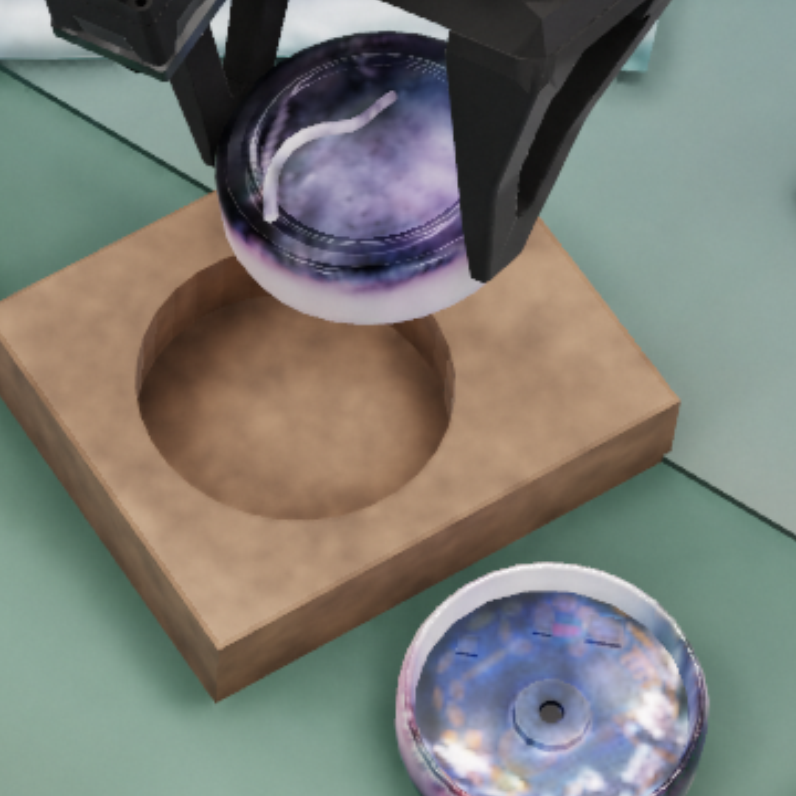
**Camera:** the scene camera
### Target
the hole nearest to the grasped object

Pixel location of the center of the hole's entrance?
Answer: (295, 381)

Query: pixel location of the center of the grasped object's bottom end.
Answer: (380, 202)

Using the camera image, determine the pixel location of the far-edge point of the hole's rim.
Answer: (307, 246)

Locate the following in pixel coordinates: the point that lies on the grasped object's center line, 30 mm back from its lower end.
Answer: (364, 109)

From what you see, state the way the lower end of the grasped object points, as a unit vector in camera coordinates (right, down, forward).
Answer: [0.13, 0.55, 0.82]

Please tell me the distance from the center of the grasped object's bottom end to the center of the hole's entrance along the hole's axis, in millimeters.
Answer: 56 mm

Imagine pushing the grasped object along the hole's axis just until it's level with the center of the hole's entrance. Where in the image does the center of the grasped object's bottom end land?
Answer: (366, 346)

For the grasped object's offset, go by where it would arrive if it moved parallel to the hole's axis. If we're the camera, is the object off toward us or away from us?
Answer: away from us

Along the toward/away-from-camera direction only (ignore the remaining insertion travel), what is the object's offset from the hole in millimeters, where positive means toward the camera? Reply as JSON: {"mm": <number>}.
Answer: {"mm": -10}

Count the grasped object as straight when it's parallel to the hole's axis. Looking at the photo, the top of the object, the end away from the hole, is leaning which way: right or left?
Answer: left

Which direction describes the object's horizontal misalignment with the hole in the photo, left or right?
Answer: Right

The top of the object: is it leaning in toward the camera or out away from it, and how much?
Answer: Out away from the camera, 4 degrees
